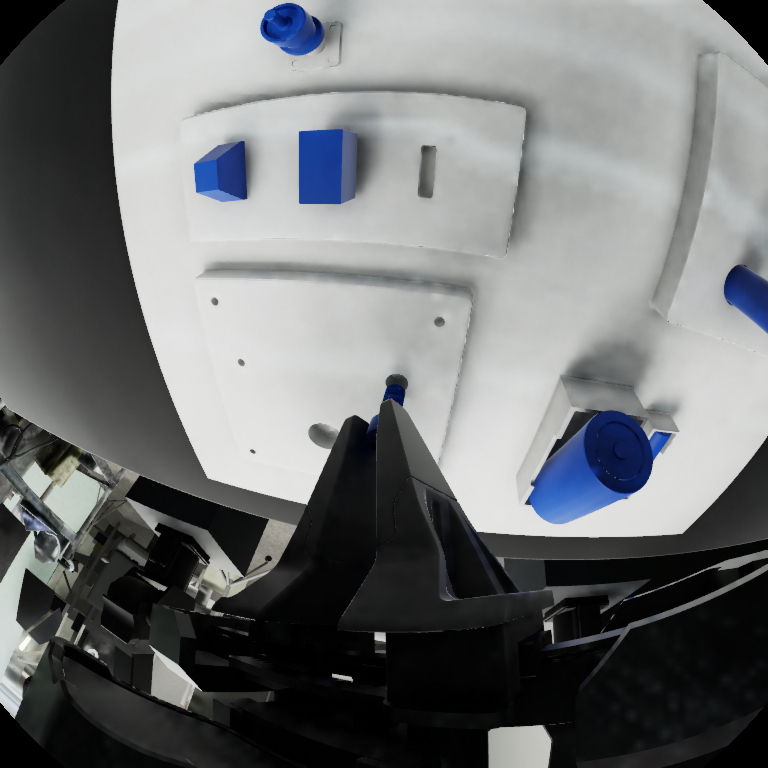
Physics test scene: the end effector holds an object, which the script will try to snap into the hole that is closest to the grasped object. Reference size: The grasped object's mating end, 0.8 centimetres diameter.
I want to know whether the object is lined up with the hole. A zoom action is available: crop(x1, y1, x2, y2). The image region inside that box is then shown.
crop(340, 340, 440, 440)
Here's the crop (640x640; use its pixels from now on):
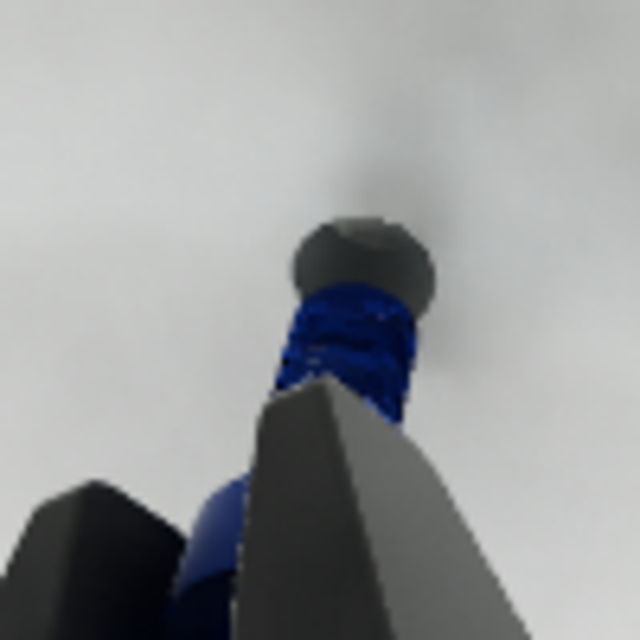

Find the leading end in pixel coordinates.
x=355, y=329

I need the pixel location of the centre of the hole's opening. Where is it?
x=363, y=277

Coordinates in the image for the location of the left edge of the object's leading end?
x=292, y=314

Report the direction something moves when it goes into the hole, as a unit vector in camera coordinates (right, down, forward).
[0.17, -0.59, 0.79]

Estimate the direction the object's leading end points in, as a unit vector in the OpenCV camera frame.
[0.17, -0.59, 0.79]

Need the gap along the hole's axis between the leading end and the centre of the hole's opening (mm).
0.5 mm

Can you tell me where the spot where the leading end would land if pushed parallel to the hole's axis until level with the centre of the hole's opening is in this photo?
x=356, y=324

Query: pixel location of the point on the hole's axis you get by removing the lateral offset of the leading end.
x=362, y=282

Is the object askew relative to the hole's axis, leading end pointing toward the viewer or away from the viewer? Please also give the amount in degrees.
0.0°

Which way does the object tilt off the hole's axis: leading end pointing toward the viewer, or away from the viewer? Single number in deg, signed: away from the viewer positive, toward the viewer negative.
0.0

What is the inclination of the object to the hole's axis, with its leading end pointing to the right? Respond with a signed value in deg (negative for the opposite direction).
+0.3

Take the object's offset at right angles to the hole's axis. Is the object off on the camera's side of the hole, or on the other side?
the other side

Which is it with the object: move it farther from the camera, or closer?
Move it closer to the camera, 3.7 mm.
